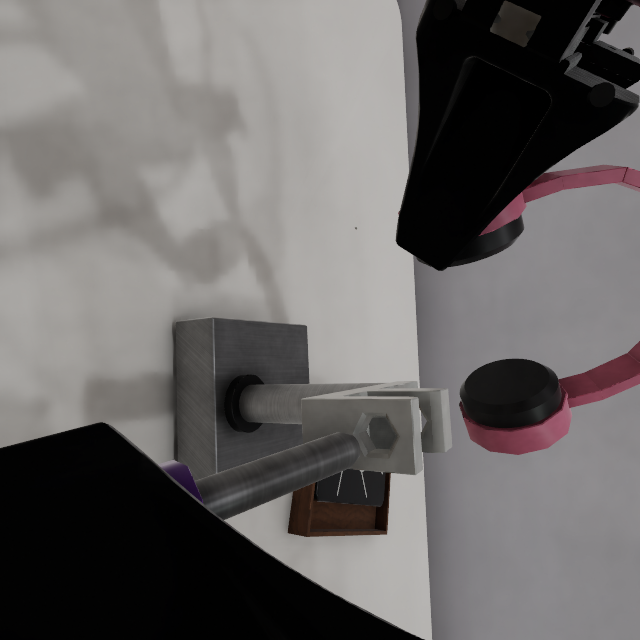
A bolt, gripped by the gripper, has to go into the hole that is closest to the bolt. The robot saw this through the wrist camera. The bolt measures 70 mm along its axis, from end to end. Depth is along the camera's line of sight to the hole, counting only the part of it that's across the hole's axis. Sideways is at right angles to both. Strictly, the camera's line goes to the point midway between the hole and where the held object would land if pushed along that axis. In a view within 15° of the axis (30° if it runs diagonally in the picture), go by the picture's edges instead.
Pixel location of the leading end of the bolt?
[352, 446]
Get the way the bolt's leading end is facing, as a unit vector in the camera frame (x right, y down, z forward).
[0.79, -0.10, 0.61]
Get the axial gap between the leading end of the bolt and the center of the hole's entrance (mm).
13.5 mm
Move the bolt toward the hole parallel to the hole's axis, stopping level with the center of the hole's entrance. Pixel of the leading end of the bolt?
[376, 436]
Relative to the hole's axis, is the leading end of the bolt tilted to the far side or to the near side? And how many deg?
near side, 23°
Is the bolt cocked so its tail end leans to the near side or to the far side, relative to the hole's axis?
far side
